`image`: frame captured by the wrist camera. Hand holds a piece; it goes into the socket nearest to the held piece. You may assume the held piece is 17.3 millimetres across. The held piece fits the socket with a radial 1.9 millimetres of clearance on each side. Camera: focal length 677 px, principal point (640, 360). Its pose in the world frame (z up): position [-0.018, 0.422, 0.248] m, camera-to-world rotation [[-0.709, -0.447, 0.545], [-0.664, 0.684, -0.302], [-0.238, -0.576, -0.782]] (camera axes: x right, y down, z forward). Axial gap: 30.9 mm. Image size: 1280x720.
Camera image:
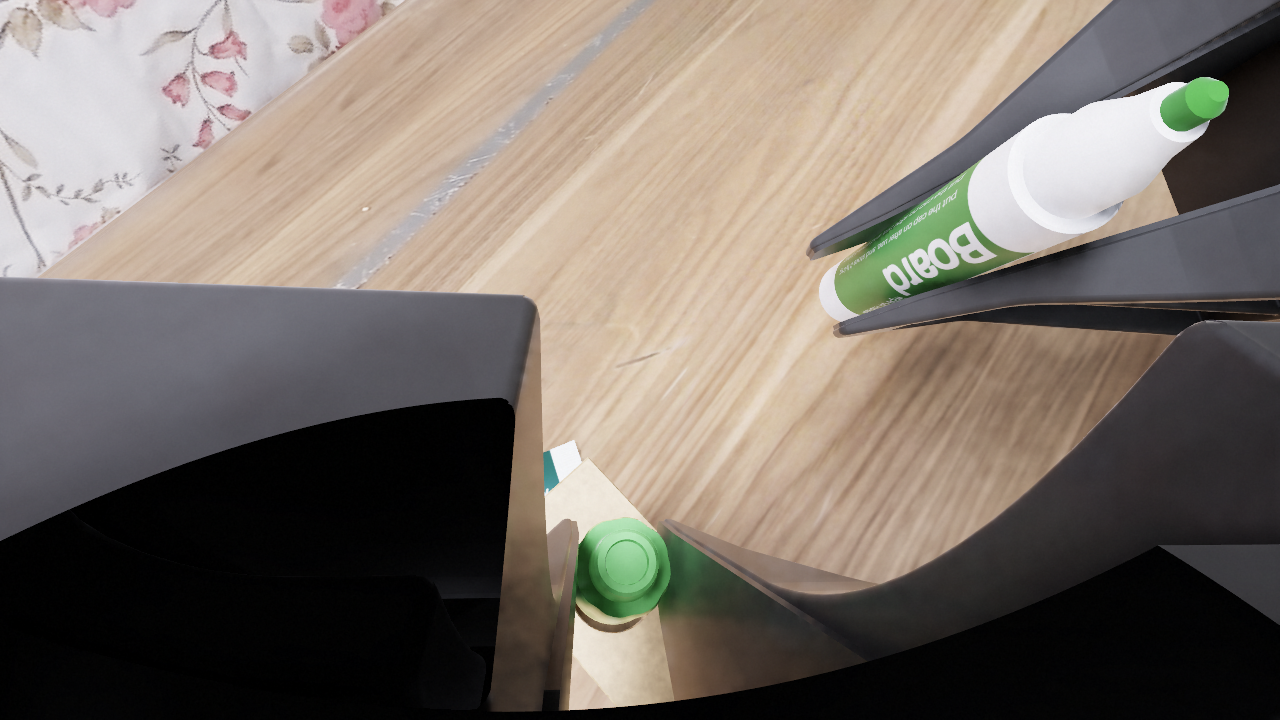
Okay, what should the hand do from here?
Tilt the piece's back end 4° left, pivoting on its leading end. Then guide it straight in.
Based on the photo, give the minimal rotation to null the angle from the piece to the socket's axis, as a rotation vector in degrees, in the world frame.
[-3, 2, -1]
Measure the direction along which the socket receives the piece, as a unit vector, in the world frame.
[0.38, 0.00, -0.92]
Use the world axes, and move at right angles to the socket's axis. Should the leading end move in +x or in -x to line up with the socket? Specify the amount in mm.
0 mm
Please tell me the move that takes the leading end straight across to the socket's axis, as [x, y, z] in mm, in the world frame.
[-0.2, -0.1, -0.1]
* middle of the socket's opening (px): (612, 585)
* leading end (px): (613, 577)
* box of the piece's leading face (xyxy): [569, 532, 657, 624]
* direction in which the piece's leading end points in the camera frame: [-0.11, 0.39, 0.92]
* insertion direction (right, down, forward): [-0.05, 0.36, 0.93]
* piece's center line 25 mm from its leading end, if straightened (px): (615, 567)
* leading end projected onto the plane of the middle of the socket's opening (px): (611, 585)
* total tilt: 4°
